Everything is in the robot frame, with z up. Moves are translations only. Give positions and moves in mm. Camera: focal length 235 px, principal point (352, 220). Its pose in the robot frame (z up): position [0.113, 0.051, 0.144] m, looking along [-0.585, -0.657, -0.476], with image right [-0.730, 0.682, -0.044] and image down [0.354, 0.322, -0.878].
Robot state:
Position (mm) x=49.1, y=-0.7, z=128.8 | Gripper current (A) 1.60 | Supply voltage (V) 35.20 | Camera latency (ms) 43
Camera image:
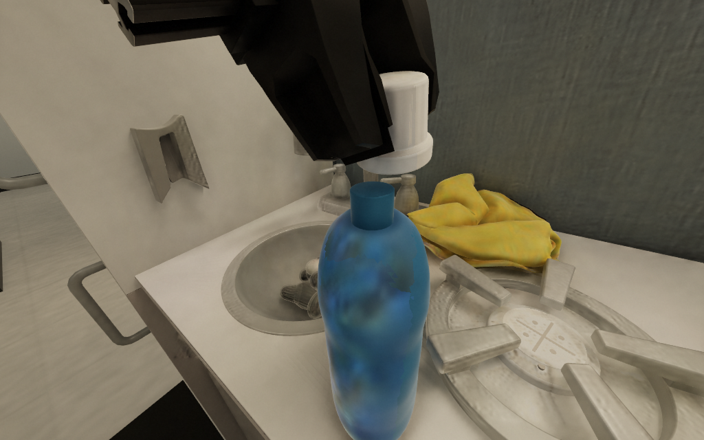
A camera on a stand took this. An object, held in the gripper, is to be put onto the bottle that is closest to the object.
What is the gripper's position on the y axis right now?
-0.7
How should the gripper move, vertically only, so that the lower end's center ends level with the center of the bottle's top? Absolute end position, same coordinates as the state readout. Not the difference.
x=49.1, y=-0.7, z=119.6
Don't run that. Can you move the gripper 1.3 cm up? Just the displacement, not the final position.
x=0.0, y=0.0, z=13.0
